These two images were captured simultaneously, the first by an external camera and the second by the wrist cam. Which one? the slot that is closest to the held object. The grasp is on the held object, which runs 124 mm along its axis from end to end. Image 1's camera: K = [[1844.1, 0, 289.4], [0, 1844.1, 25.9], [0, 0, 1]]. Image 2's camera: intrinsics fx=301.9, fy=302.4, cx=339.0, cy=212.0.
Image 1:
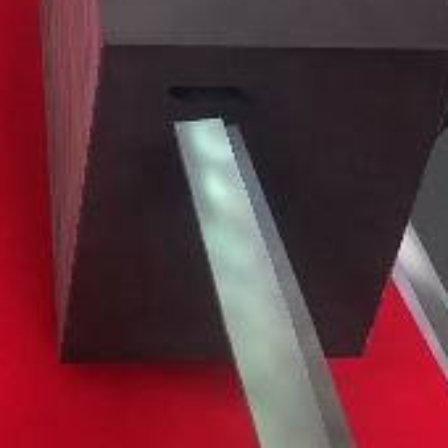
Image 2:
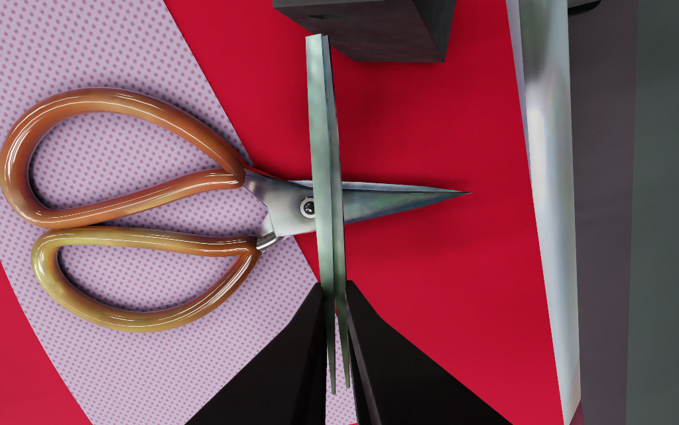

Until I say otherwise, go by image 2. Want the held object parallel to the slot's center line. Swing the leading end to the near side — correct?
Yes
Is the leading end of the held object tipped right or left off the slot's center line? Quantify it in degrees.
Left, 9°
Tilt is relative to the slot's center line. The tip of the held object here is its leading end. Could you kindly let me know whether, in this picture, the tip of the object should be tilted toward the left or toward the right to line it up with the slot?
The tip should be tilted toward the right.
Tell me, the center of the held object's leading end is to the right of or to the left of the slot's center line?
Left
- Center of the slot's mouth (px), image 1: (215, 97)
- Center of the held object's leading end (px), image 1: (204, 124)
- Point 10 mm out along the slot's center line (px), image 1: (225, 169)
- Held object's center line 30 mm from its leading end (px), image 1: (283, 373)
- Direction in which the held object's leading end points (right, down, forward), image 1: [-0.28, -0.75, 0.60]
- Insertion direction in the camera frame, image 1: [-0.13, -0.72, 0.68]
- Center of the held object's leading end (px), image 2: (317, 35)
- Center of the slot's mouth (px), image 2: (326, 16)
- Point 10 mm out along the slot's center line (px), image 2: (323, 55)
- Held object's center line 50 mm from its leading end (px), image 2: (328, 206)
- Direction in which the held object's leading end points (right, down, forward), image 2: [-0.06, -0.97, -0.24]
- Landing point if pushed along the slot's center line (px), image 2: (318, 15)
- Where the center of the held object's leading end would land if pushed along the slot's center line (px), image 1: (199, 88)
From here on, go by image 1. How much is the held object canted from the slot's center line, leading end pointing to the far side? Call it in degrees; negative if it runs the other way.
-5
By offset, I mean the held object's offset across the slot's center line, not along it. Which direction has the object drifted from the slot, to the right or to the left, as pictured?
It has drifted to the left.
